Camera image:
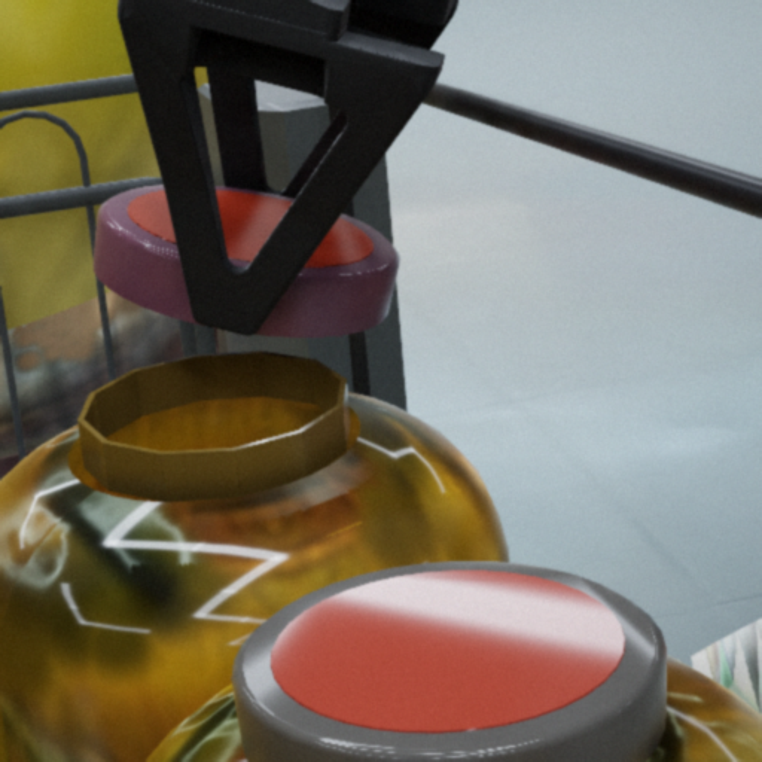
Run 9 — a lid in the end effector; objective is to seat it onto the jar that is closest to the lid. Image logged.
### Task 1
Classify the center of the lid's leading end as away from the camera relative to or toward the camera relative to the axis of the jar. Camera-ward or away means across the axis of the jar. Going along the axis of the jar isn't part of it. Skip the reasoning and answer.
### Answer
away
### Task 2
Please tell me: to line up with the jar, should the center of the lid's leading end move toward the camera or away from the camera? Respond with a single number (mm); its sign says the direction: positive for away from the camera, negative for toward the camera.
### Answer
-33.5
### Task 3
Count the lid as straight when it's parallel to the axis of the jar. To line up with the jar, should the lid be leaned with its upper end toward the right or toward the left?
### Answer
Its upper end should be leaned toward the left.
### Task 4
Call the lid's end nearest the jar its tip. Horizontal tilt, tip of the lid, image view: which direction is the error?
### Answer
Left
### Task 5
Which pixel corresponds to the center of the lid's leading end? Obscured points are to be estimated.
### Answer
(242, 285)
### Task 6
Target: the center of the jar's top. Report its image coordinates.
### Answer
(213, 399)
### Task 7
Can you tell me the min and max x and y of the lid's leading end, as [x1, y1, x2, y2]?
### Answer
[92, 237, 388, 337]
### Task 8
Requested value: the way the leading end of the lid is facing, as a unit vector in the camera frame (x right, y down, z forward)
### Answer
[-0.18, 0.93, 0.33]
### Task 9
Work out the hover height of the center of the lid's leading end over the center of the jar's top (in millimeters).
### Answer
15.7
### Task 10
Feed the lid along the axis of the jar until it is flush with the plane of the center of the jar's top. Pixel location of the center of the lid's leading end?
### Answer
(248, 345)
